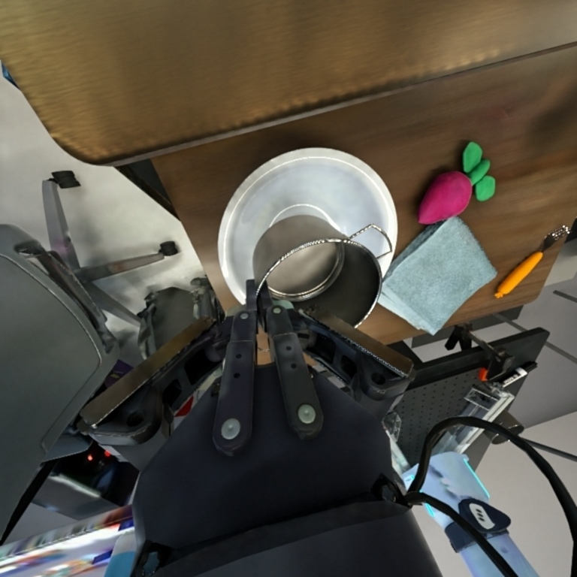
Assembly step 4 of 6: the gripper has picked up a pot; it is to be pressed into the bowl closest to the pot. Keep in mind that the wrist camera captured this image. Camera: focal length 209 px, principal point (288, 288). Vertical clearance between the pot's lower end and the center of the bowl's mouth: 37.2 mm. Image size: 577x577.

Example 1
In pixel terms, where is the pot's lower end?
(298, 261)
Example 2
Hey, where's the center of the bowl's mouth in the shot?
(312, 255)
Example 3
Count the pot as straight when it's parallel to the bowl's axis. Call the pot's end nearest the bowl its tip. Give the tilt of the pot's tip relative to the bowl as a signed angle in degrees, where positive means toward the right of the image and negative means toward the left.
-3°
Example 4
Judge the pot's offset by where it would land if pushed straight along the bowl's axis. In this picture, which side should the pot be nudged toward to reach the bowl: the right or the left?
It should be nudged toward the right.
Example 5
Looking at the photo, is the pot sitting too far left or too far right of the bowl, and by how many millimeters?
Too far left, 24.1 mm
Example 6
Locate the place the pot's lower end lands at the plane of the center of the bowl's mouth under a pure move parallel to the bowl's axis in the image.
(292, 249)
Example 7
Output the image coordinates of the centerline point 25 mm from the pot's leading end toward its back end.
(305, 273)
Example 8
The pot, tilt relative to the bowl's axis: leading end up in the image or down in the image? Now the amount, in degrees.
5 degrees up
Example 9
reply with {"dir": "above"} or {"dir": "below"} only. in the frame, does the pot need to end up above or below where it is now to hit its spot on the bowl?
{"dir": "below"}
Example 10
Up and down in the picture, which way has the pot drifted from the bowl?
Up
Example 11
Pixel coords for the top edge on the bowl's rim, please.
(318, 157)
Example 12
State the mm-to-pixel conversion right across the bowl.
0.8
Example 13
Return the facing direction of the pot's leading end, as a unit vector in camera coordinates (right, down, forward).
[-0.20, -0.55, 0.81]
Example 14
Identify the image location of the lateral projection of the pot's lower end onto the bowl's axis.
(321, 268)
